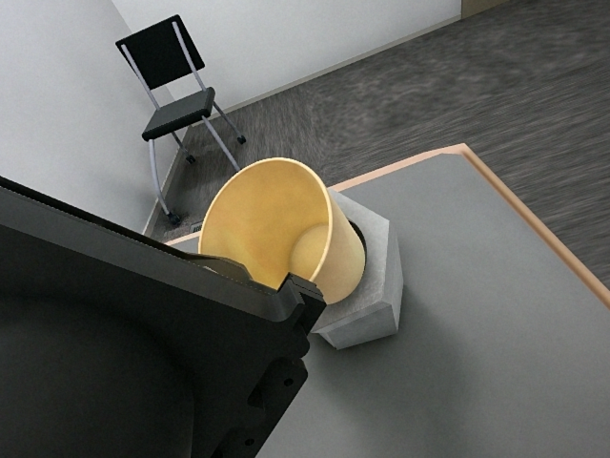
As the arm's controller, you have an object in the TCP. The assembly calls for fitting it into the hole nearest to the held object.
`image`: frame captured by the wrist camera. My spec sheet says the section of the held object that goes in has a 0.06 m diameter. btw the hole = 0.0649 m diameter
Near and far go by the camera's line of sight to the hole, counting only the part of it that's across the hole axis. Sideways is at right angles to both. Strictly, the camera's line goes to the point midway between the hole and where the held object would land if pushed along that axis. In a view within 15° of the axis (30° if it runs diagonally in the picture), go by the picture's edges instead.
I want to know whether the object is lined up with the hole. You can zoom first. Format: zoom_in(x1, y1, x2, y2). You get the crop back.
zoom_in(250, 140, 460, 350)
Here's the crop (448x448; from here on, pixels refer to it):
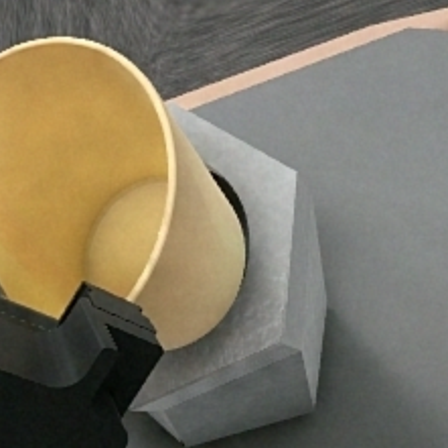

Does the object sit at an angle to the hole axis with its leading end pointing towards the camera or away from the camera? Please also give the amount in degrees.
1 degree towards

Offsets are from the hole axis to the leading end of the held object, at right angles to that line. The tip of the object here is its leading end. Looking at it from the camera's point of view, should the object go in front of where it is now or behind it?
behind
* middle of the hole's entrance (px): [152, 246]
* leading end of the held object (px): [160, 259]
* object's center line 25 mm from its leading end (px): [124, 243]
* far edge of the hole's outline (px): [80, 209]
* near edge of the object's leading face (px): [236, 299]
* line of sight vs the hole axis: 27 degrees
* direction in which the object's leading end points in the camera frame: [0.47, 0.28, 0.84]
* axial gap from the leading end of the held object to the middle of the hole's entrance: 1.6 mm
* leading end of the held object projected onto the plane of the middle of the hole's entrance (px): [162, 260]
